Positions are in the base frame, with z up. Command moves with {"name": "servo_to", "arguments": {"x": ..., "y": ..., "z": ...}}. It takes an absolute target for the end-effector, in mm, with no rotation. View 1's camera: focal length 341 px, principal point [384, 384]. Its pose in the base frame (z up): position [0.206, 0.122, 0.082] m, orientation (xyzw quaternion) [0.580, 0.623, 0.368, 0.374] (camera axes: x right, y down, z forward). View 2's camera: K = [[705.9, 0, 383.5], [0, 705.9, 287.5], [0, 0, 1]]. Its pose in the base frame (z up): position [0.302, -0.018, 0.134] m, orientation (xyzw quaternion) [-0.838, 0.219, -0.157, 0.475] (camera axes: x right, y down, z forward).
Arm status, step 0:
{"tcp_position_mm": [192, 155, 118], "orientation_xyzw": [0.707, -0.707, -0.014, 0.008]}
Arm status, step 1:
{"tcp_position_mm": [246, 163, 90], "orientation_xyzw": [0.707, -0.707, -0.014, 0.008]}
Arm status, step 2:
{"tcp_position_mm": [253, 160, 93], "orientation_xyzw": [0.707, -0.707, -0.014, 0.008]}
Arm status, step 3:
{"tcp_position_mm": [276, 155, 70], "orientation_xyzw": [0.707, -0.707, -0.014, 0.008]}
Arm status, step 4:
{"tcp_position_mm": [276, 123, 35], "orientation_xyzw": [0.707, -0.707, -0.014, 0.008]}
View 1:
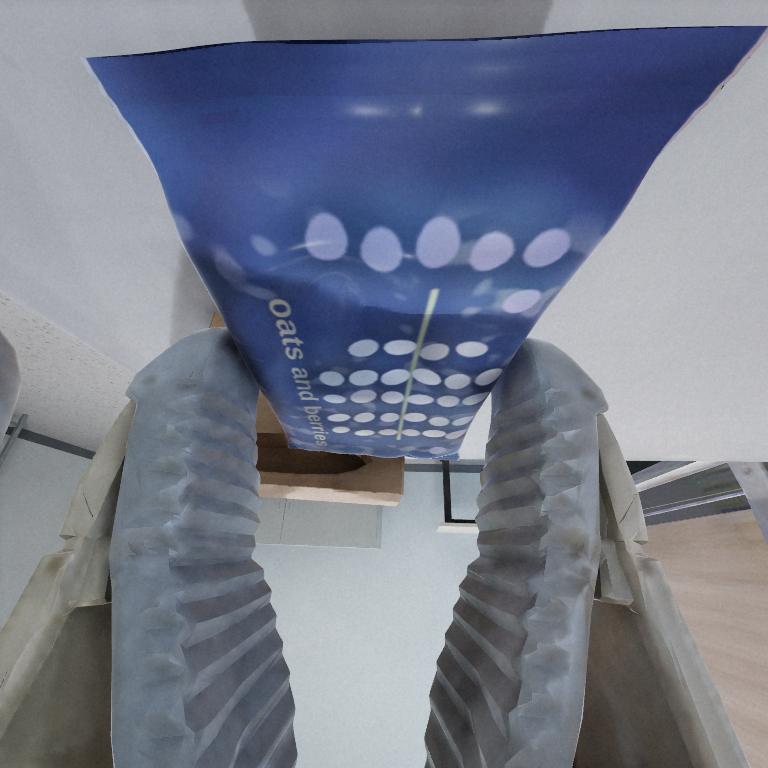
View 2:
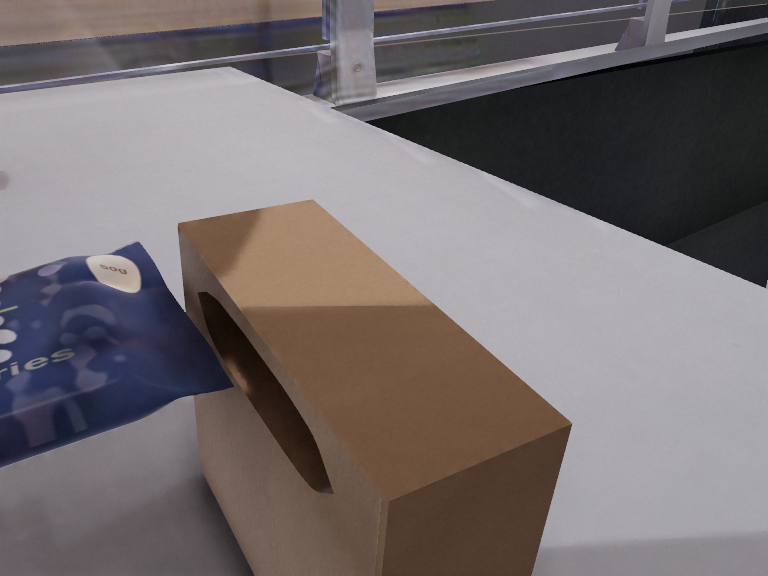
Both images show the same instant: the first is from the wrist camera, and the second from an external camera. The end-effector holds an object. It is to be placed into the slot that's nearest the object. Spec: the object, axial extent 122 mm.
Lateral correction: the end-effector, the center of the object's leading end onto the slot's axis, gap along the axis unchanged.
{"name": "servo_to", "arguments": {"x": 276, "y": 89, "z": 35}}
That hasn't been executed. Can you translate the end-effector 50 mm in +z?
{"name": "servo_to", "arguments": {"x": 276, "y": 123, "z": 85}}
